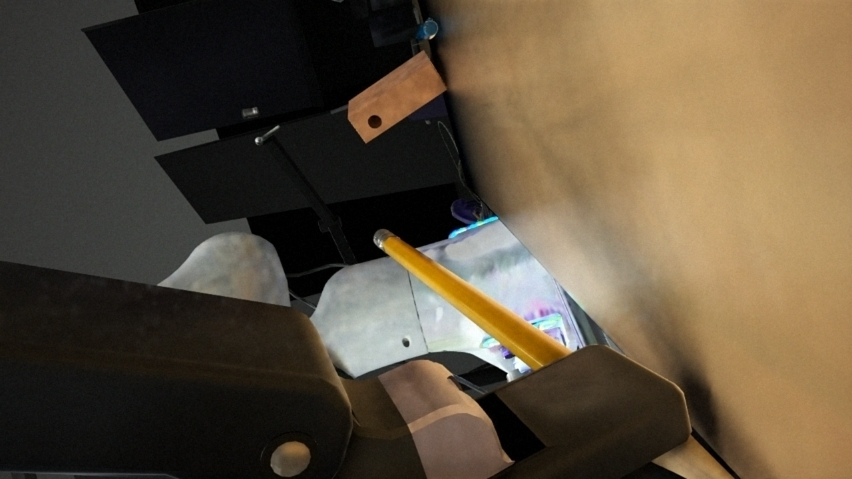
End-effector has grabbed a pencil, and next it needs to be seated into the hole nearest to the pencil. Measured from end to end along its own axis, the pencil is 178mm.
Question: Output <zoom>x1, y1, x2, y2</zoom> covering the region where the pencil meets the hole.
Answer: <zoom>250, 50, 540, 340</zoom>
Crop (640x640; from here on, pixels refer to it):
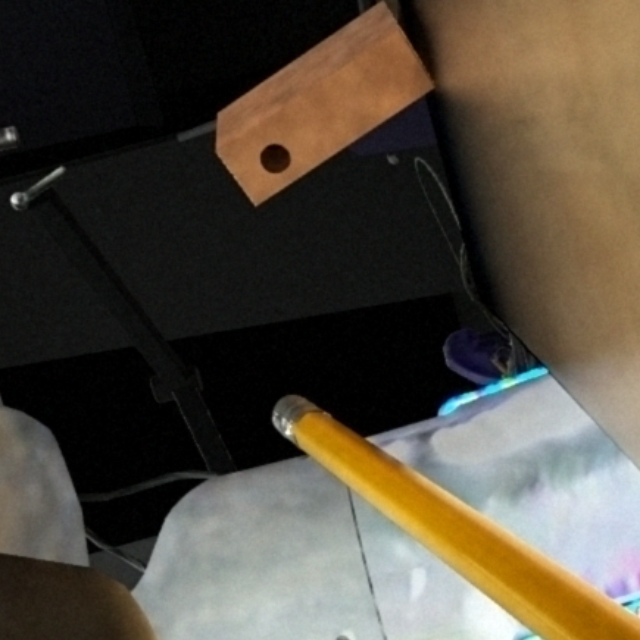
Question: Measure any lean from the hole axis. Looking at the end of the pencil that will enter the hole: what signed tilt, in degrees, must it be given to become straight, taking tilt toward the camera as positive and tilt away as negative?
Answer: 15°
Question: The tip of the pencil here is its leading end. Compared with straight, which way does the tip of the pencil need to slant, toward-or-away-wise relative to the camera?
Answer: Toward the camera
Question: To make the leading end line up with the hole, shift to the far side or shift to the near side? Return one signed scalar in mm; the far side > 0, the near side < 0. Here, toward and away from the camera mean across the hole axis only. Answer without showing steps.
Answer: 4.2
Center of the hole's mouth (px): (275, 159)
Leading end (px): (293, 415)
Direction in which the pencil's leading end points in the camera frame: [-0.33, -0.19, 0.93]
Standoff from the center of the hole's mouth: 180.3 mm
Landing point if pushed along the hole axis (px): (269, 146)
